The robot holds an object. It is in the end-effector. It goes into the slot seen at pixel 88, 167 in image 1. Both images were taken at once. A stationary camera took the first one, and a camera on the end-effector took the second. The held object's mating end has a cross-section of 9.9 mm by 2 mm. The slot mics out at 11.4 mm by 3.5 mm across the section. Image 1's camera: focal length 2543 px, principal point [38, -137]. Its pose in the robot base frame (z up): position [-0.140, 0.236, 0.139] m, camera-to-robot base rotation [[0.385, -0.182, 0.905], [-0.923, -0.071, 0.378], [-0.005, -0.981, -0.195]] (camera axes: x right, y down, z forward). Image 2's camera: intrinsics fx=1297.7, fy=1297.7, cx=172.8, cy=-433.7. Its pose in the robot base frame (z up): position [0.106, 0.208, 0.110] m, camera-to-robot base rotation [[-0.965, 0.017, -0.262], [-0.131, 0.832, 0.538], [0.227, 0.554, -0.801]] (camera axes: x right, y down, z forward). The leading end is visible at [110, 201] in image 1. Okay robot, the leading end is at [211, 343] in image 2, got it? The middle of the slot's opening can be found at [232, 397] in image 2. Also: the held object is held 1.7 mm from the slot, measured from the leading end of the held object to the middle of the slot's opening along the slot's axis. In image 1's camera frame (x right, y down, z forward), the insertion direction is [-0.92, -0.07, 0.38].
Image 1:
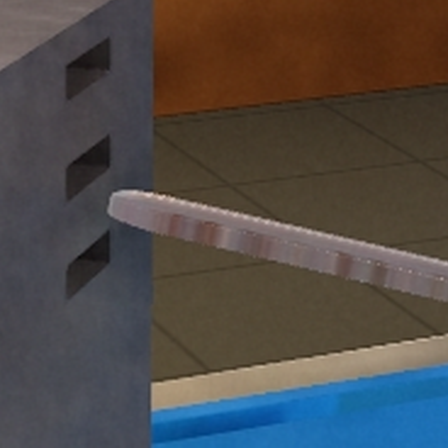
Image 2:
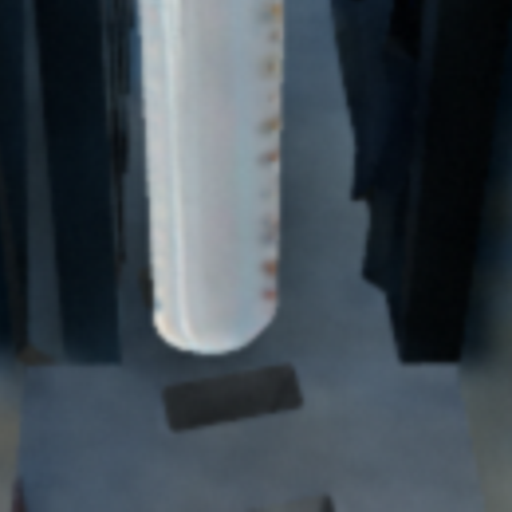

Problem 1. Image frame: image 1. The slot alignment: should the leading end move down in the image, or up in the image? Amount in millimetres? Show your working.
Leading end at [110, 201], slot at [88, 167]
Gap along the axis ≈ 1.7 mm
Pushed straight in, it lands at [93, 199]
Its miss has a component of 31.2 px down in the image
Scale that way ≈ 10.59 px/mm
Offset = 31.2 / 10.59 = 2.9 mm
Answer: up, 2.9 mm

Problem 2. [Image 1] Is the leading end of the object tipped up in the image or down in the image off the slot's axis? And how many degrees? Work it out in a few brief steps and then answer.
Leading end at [110, 201]
30 mm back along its center line: [421, 274]
If it were straight, that would be at [419, 241]
The difference has a component of 33.2 px down in the image
At about 11.01 px/mm, that's 33.2 / 11.01 = 3.0 mm
Its rear end leans asin(3.0 / 30) = 6° that way, so its leading end points up in the image
Answer: up, 6°

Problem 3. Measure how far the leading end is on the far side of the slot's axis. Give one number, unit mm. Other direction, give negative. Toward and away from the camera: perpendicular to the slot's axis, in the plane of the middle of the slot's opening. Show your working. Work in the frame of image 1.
Image 1: leading end at [110, 201], slot at [88, 167]
Image 2: leading end at [211, 343], slot at [232, 397]
Let g be the gap along the axis, d the offset away from image 1's camera, and s the offset downward in image 1
s ≈ 2.9 mm
In image 1 it looks 2.4 mm out along the axis: 0.94 g + 0.35 d = 2.4
In image 2 it looks -3.0 mm across the axis (right is positive): -0.97 d - 0.25 s = -3.0
Solving: g = 1.7 mm, d = 2.3 mm
Answer: 2.3

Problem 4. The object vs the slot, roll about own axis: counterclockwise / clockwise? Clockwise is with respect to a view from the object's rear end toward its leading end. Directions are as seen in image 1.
clockwise

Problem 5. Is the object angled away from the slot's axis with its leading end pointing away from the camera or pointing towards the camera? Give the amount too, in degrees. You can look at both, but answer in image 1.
towards, 9°

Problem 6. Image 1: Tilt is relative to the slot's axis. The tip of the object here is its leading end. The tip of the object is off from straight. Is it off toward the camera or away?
toward
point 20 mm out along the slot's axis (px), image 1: [291, 192]
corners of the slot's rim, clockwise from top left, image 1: [66, 167], [110, 132], [110, 167], [66, 202]
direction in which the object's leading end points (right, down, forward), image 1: [-0.95, -0.19, 0.23]
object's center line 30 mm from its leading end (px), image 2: [208, 81]
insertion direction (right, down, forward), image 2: [-0.13, 0.83, 0.54]
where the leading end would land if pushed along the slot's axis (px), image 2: [208, 354]

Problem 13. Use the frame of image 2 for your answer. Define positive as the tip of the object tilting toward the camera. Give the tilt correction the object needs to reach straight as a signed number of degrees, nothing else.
-4

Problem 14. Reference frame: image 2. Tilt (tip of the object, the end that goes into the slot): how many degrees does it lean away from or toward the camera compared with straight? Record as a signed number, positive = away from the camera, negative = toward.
-4°
